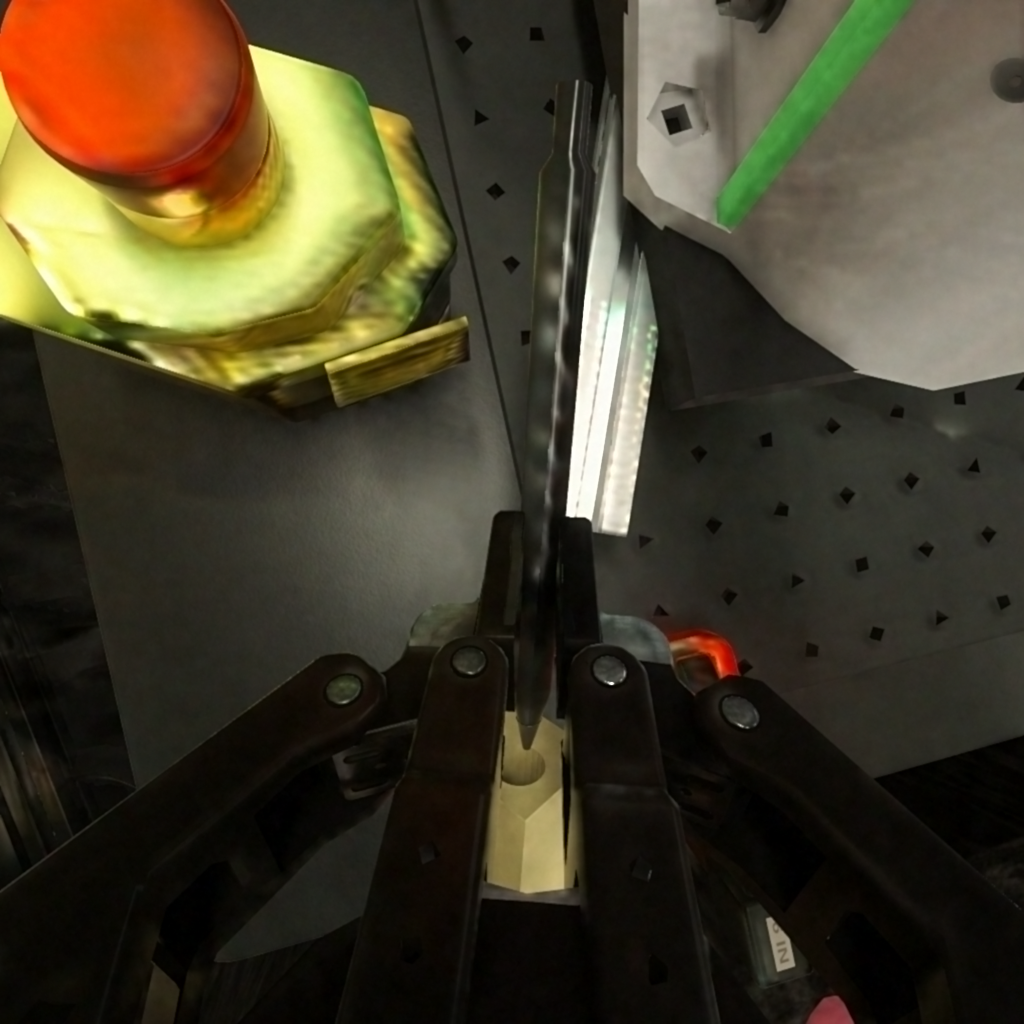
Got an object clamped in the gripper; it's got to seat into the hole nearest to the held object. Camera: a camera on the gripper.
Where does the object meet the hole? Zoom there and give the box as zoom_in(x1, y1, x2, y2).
zoom_in(420, 640, 630, 850)
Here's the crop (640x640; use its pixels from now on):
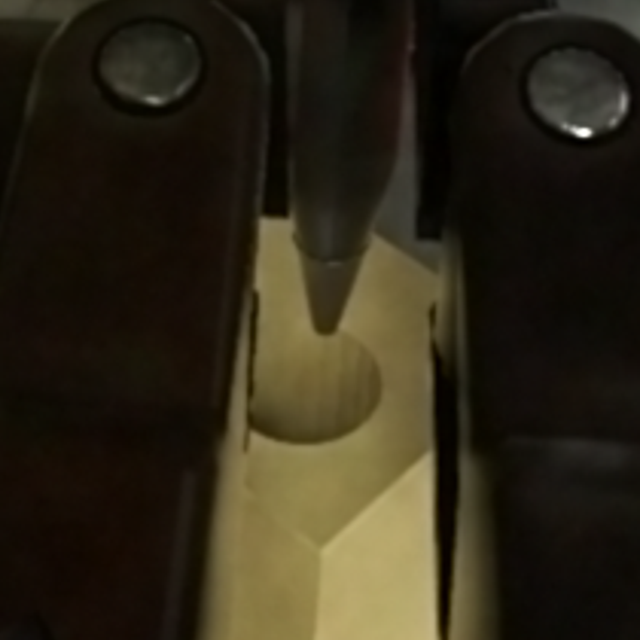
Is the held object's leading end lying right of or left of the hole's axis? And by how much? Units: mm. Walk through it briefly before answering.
Leading end at (324, 326), hole at (300, 379)
Gap along the axis ≈ 2.9 mm
Pushed straight in, it lands at (322, 353)
Its miss has a component of 21.0 px right
Scale that way ≈ 11.75 px/mm
Offset = 21.0 / 11.75 = 1.8 mm
Answer: Right, 1.8 mm
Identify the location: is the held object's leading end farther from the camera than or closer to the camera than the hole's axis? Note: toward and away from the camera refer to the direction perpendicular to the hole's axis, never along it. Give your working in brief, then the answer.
Leading end at (324, 326), hole at (300, 379)
Gap along the axis ≈ 2.9 mm
Pushed straight in, it lands at (322, 353)
Its miss has a component of 27.7 px farther from the camera
Scale that way ≈ 8.93 px/mm
Offset = 27.7 / 8.93 = 3.1 mm
Answer: Farther
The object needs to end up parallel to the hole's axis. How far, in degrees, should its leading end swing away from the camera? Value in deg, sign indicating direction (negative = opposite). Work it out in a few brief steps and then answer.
Leading end at (324, 326)
30 mm back along its center line: (346, 34)
If it were straight, that would be at (347, 33)
The difference has a component of 1.5 px closer to the camera
At about 7.48 px/mm, that's 1.5 / 7.48 = 0.2 mm
Its tail end leans asin(0.2 / 30) = 0° that way
Answer: 0
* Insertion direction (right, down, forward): [-0.05, 0.92, 0.38]
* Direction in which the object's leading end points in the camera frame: [-0.05, 0.92, 0.39]
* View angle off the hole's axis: 45°
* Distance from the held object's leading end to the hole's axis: 3.6 mm
